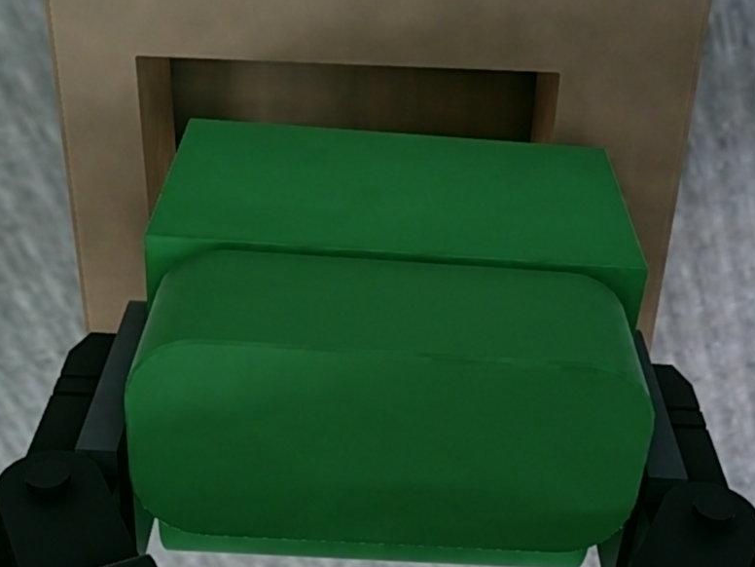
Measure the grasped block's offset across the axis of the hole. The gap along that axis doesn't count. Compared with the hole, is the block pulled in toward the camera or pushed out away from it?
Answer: Pushed out
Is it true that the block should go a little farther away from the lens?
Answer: No
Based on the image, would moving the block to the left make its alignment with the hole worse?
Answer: No
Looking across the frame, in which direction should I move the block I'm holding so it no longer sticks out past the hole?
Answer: To the left.
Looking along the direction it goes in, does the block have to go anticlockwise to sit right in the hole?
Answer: Yes
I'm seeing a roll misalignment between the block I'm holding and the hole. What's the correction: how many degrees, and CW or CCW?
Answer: 2° CCW
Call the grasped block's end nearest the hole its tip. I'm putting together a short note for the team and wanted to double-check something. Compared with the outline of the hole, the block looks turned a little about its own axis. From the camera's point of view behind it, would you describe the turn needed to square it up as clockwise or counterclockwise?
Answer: Counterclockwise
